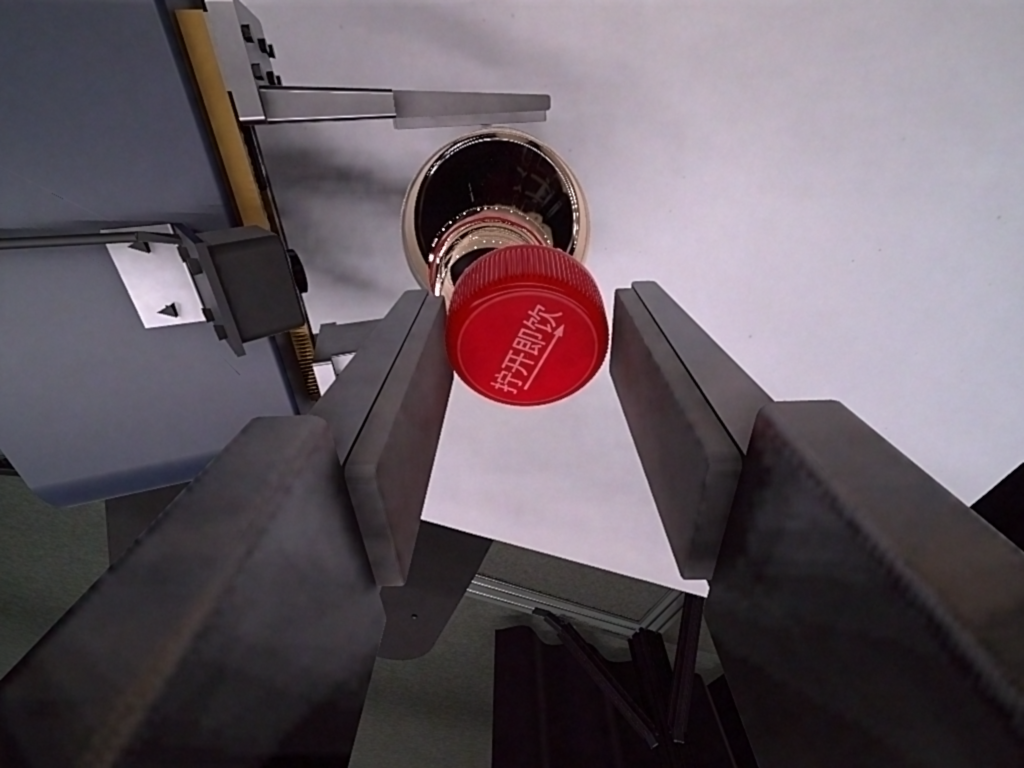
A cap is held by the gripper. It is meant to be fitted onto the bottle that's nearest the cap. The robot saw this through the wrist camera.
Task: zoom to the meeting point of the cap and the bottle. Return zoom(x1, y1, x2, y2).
zoom(340, 120, 660, 440)
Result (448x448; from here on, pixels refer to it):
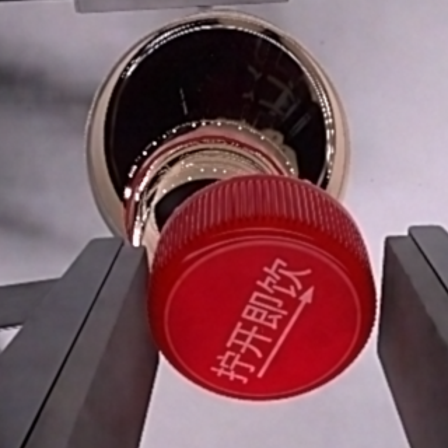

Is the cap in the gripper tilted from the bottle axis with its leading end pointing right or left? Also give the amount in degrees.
0°

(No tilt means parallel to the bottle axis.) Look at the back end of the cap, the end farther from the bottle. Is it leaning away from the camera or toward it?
Away

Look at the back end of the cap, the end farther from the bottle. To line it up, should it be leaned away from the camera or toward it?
Toward it

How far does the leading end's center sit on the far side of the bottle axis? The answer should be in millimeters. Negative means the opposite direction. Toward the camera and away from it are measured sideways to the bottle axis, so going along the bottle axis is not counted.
-0.8

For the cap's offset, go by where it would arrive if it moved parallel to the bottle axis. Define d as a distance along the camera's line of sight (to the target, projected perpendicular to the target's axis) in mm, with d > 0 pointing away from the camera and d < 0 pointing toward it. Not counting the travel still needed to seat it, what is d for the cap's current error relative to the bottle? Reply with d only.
-0.8

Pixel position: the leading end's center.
(259,271)

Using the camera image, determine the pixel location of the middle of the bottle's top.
(210,248)

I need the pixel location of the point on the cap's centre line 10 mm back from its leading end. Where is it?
(261,314)

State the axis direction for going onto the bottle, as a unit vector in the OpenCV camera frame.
[-0.01, -0.50, 0.87]

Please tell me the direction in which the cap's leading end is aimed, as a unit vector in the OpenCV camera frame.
[0.00, -0.67, 0.75]

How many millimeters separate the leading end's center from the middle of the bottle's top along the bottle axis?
11.7 mm

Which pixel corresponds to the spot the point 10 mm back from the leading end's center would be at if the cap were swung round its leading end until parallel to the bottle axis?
(262,300)

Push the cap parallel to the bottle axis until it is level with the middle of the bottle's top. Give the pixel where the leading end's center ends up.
(257,244)
